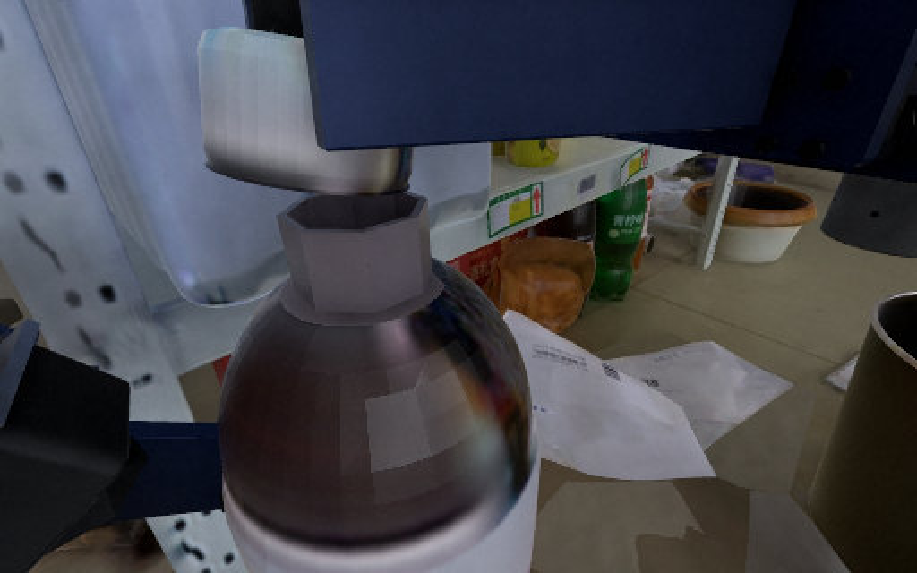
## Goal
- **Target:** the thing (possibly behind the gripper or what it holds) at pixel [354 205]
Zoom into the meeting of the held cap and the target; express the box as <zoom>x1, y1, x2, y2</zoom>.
<zoom>160, 40, 510, 390</zoom>
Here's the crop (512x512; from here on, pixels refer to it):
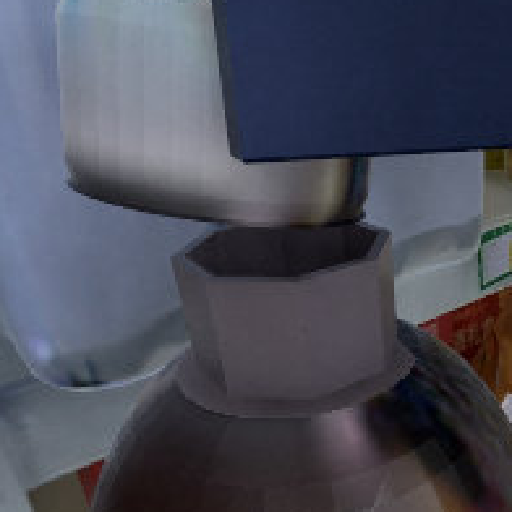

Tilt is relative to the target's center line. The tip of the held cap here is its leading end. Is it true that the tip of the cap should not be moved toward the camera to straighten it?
Yes

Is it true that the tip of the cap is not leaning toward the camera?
No

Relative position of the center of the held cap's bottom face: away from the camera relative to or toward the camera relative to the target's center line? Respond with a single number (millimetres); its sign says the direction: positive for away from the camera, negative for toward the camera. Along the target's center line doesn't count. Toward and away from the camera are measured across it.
-1.3

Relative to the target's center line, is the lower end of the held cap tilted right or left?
left

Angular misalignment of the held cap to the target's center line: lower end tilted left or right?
left

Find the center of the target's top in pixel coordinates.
(285, 242)

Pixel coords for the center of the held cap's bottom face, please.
(226, 194)

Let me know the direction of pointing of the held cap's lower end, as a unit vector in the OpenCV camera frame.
[-0.16, 0.91, 0.37]

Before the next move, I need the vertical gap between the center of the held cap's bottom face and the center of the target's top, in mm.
6.8 mm
